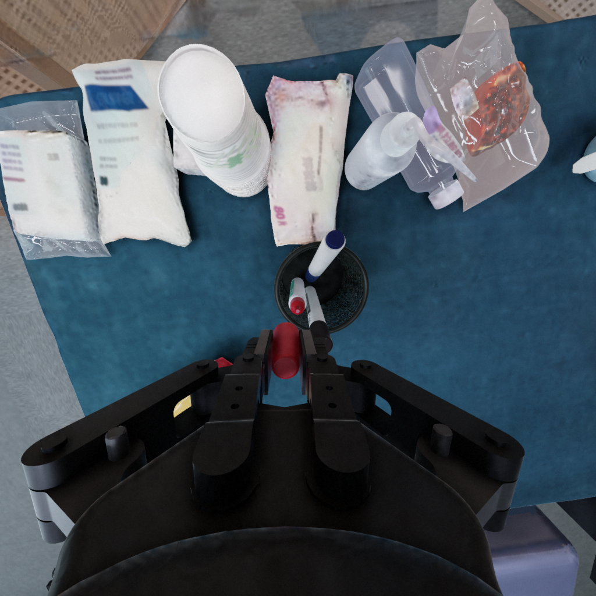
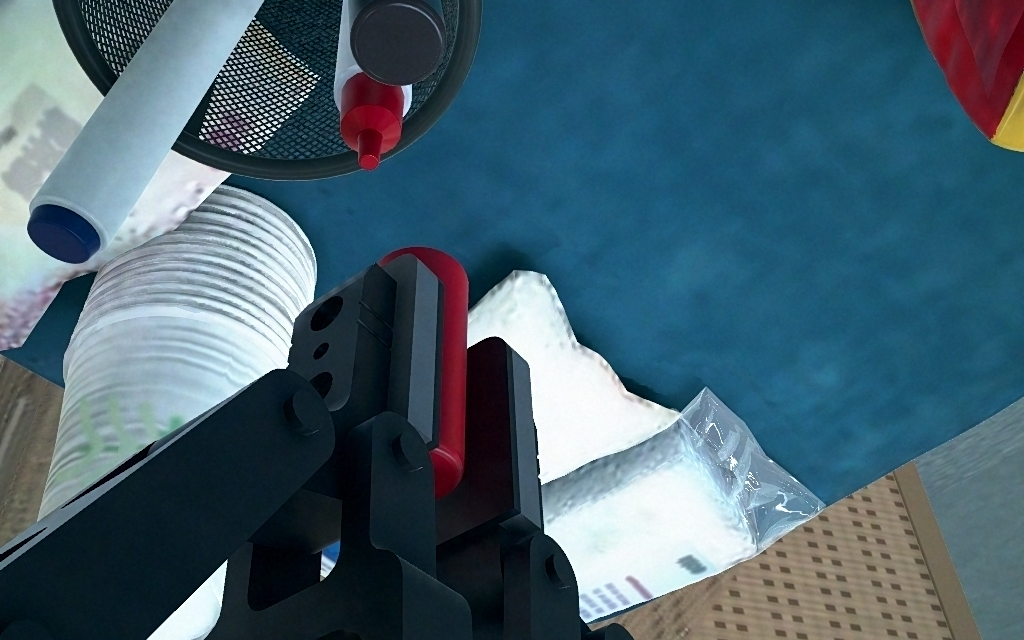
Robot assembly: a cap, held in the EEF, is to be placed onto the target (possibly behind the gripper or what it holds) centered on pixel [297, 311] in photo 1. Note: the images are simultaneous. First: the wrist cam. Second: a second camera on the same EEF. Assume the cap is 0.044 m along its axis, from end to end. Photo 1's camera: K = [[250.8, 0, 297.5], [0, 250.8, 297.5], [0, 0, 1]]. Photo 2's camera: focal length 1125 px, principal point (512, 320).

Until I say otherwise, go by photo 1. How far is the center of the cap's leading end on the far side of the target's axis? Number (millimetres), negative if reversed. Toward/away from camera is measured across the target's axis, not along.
5.8

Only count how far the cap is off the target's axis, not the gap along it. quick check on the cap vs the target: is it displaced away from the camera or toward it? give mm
away from the camera, 5.8 mm
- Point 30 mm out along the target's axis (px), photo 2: (358, 260)
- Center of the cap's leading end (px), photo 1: (286, 334)
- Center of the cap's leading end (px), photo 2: (418, 284)
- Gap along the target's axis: 33.0 mm
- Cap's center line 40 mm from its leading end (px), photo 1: (285, 364)

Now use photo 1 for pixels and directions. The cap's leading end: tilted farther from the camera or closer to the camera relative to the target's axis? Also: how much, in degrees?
Closer, 1 deg
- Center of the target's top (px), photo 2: (368, 162)
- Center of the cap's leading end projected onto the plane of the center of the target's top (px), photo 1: (286, 318)
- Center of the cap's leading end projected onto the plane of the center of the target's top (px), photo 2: (423, 175)
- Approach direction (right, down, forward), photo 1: [-0.04, -0.23, 0.97]
